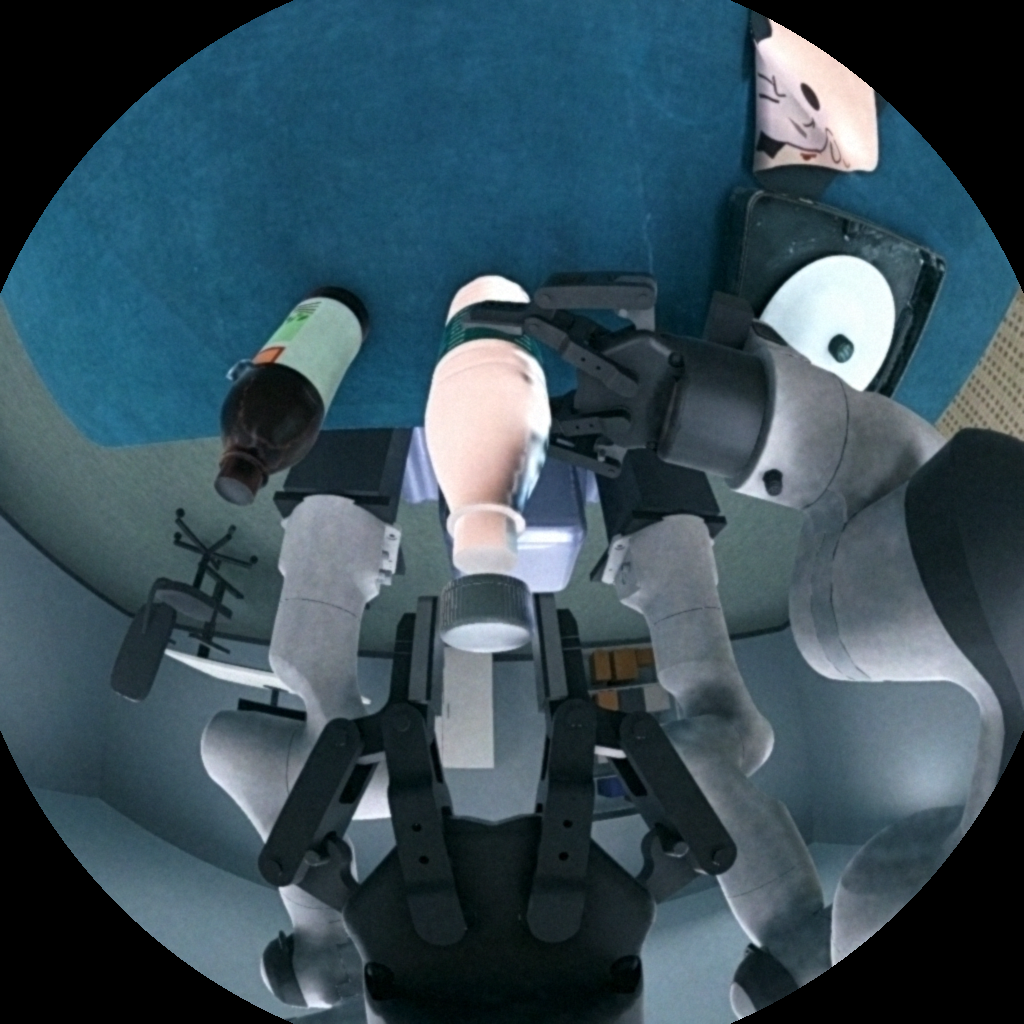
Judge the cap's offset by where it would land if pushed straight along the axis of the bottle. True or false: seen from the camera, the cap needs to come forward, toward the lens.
False
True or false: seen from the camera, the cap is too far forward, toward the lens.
True
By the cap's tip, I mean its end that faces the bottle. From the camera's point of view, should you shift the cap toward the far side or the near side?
The far side
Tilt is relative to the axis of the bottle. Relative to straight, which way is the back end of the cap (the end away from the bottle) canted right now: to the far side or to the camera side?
Camera side
